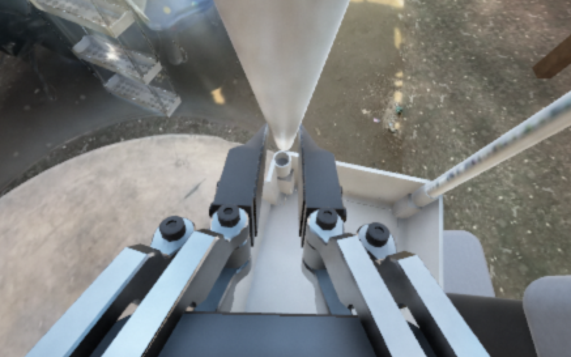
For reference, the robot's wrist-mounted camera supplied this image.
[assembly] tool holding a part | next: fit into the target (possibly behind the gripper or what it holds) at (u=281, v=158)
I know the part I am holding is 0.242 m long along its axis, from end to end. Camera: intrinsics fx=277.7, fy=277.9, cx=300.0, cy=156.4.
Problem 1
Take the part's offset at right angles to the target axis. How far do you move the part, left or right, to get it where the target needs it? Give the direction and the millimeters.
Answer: 3 mm left
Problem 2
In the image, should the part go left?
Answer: Yes
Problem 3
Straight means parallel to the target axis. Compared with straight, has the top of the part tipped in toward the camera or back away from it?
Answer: It has tipped 22 degrees in toward the camera.
